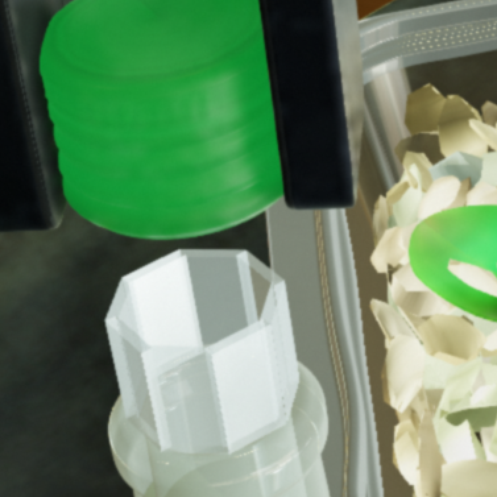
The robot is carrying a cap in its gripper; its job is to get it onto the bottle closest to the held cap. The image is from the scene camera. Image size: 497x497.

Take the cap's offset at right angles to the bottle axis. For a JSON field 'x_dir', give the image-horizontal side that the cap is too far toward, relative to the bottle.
right
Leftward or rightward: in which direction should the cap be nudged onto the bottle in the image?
Leftward
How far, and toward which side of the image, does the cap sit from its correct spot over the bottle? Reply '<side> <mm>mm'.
right 1.6mm
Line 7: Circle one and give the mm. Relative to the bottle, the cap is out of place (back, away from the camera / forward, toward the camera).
Forward, toward the camera, 10.1 mm
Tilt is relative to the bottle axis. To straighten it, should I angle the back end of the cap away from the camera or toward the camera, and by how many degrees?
Toward the camera, 2.5 degrees
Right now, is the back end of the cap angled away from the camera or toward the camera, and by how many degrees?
Away from the camera, 2.5 degrees
